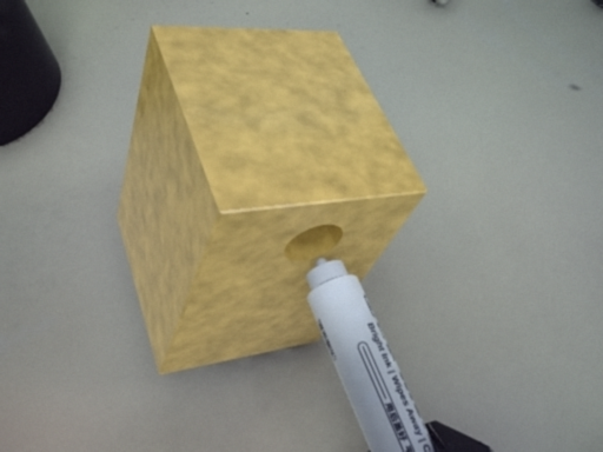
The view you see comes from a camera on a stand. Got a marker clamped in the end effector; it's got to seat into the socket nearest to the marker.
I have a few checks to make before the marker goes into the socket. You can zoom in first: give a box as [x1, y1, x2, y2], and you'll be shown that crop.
[130, 132, 450, 452]
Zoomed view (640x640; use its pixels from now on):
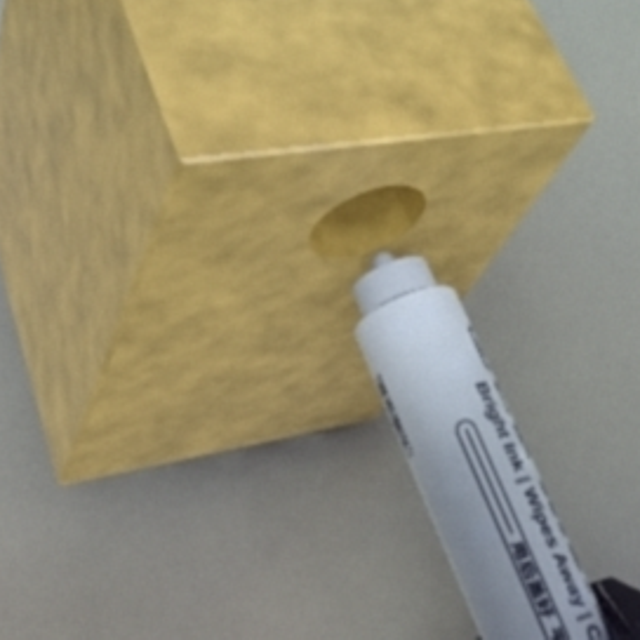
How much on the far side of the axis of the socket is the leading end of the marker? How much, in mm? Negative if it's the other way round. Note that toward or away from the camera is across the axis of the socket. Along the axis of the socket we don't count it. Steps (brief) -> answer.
Leading end at (379, 253), socket at (367, 222)
Gap along the axis ≈ 2.4 mm
Pushed straight in, it lands at (372, 237)
Its miss has a component of 15.3 px farther from the camera
Scale that way ≈ 3.65 px/mm
Offset = 15.3 / 3.65 = 4.2 mm
Final answer: +4.2
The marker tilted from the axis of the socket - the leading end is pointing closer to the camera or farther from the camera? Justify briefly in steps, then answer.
If it were straight, the marker would be seen about 64° from end-on
It's seen about 71° from end-on
Its back end leans 71 - 64 = 7° farther from the camera, so its leading end points closer to the camera
Final answer: closer
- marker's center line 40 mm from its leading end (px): (513, 561)
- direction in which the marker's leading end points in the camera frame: [-0.37, -0.85, 0.37]
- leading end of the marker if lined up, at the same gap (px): (374, 238)
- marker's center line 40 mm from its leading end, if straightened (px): (511, 554)
